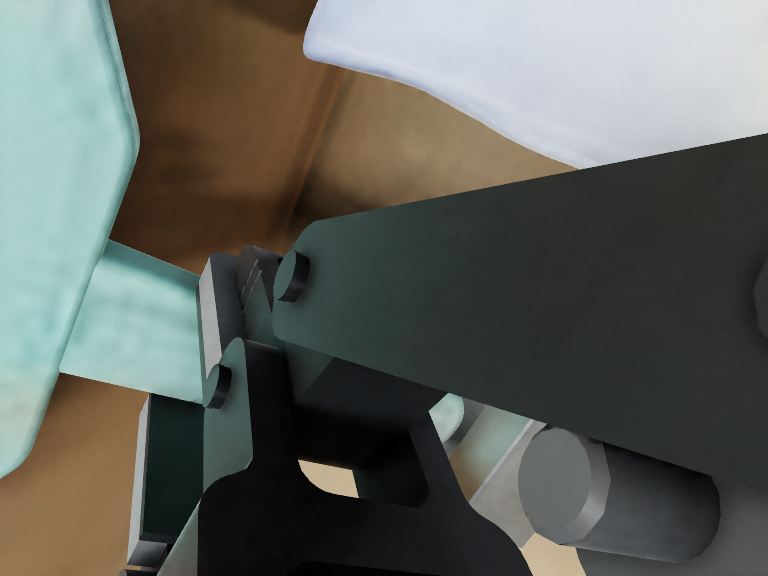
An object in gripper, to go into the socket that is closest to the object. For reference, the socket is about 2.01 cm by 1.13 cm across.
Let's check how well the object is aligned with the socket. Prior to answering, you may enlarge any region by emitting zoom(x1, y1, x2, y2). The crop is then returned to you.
zoom(360, 330, 540, 510)
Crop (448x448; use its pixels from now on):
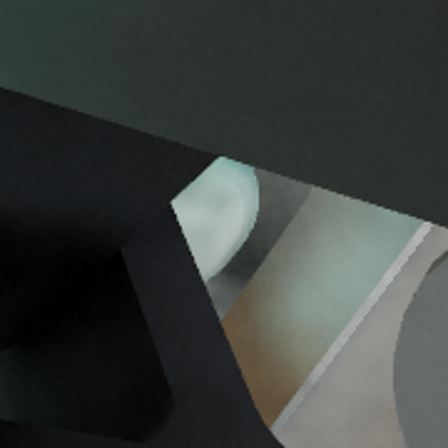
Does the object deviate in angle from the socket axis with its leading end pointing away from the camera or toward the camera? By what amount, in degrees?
2° away
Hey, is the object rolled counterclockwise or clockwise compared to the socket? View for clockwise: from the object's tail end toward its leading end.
Counterclockwise
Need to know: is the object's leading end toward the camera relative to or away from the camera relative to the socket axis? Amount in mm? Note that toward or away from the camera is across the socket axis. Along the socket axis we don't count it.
2.2 mm toward
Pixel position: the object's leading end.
(229, 220)
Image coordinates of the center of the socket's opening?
(241, 220)
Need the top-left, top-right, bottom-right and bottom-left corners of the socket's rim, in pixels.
(277, 100), (320, 179), (206, 342), (172, 256)
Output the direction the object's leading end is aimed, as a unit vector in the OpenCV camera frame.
[0.84, 0.33, 0.43]
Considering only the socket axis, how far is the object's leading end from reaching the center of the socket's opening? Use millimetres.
2.8 mm
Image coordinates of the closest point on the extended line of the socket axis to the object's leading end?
(217, 213)
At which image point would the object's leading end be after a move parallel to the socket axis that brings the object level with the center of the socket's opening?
(254, 226)
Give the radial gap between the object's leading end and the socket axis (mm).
2.2
